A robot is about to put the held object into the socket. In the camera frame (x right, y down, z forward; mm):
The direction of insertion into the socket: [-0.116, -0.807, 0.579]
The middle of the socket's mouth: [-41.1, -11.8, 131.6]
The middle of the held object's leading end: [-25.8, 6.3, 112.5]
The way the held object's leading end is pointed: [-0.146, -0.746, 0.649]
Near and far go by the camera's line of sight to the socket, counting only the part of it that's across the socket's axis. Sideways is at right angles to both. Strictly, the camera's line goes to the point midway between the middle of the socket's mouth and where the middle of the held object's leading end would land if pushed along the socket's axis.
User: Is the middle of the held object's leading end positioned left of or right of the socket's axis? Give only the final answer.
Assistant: Right

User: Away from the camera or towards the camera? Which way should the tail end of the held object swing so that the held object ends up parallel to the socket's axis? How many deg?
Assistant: Away, 5.6°

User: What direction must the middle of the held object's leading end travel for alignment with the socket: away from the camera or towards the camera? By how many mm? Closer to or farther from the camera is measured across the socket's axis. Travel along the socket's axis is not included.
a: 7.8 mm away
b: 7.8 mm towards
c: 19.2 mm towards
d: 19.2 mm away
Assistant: a

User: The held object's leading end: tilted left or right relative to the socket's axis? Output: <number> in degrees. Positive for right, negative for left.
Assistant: -0.4
